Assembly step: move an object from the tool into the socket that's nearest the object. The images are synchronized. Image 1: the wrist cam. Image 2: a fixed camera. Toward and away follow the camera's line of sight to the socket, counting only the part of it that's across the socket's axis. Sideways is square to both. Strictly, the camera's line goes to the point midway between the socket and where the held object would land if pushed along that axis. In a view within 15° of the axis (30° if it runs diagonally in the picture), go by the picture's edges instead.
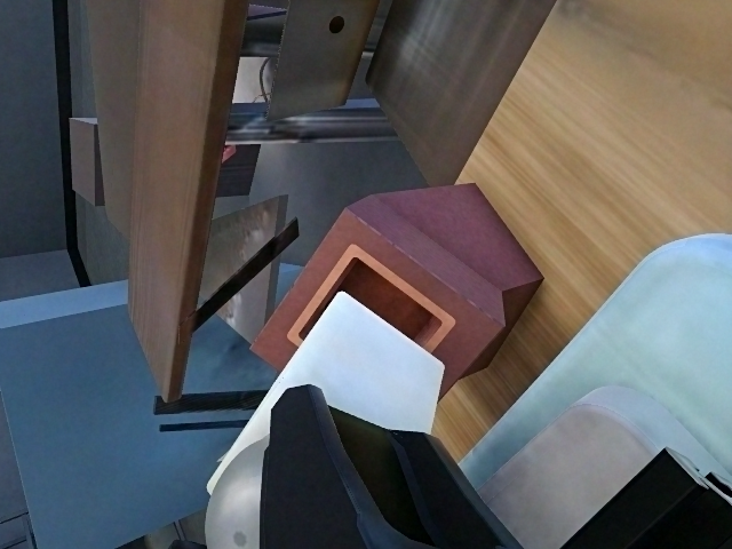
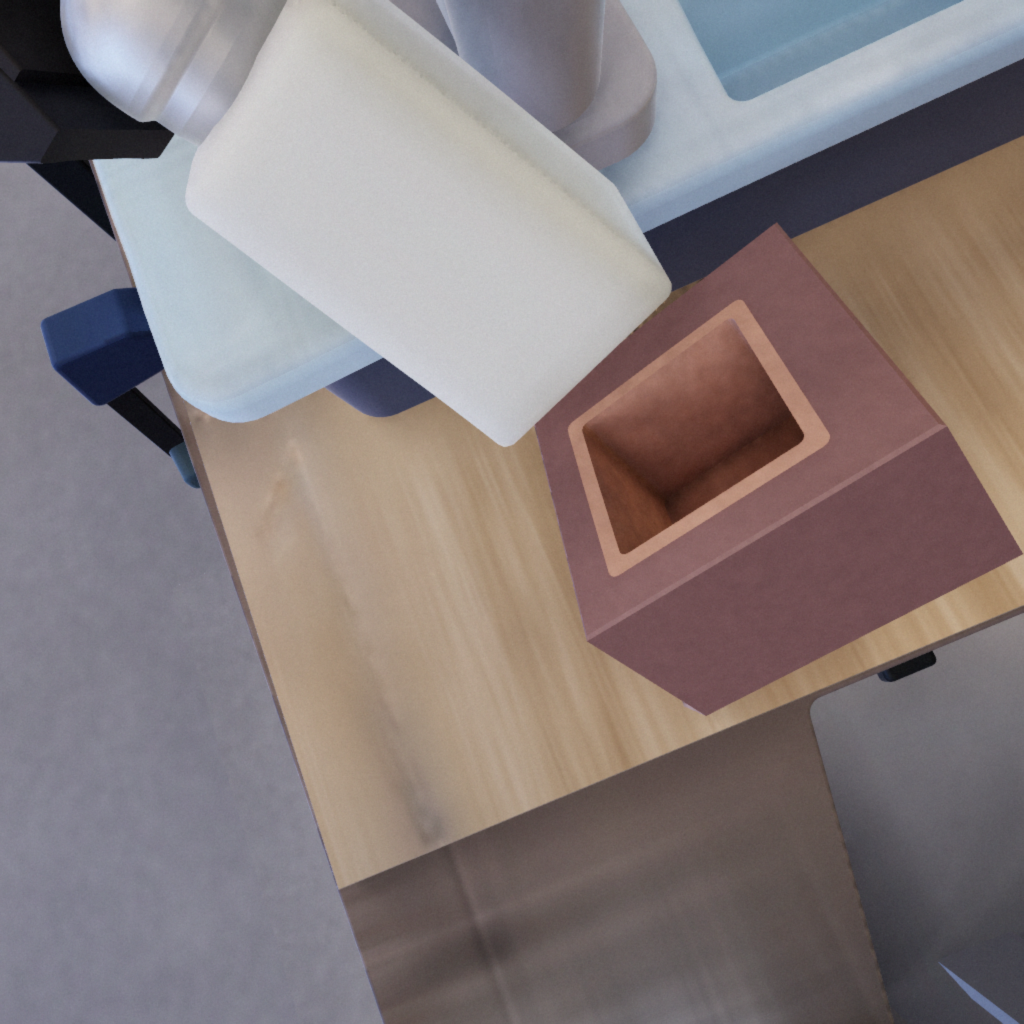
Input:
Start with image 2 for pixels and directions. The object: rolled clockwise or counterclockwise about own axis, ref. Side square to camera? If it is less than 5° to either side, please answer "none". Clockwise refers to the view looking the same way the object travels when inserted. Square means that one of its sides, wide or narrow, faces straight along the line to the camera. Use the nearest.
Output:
Clockwise

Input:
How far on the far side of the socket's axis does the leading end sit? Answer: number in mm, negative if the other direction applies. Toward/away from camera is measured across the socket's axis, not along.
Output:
4

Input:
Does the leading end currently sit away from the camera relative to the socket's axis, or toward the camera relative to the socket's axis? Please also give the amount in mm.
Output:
Away, 4 mm

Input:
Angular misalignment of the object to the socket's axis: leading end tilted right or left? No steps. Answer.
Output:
Right

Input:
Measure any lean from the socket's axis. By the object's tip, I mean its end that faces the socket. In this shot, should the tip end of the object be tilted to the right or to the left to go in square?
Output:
It should be tilted to the left.
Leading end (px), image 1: [357, 374]
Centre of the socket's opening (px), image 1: [367, 329]
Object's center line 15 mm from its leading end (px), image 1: [348, 394]
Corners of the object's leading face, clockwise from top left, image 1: [342, 288], [446, 363], [372, 455], [274, 384]
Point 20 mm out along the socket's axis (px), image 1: [354, 352]
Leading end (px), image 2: [568, 318]
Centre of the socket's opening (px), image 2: [678, 431]
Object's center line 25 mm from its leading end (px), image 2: [449, 225]
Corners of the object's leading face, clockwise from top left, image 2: [620, 191], [681, 293], [511, 454], [485, 336]
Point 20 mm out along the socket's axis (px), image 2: [616, 368]
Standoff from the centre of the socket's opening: 31 mm
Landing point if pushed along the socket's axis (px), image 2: [668, 420]
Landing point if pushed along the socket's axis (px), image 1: [378, 335]

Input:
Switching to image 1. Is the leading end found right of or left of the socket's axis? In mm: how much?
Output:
Right, 4 mm
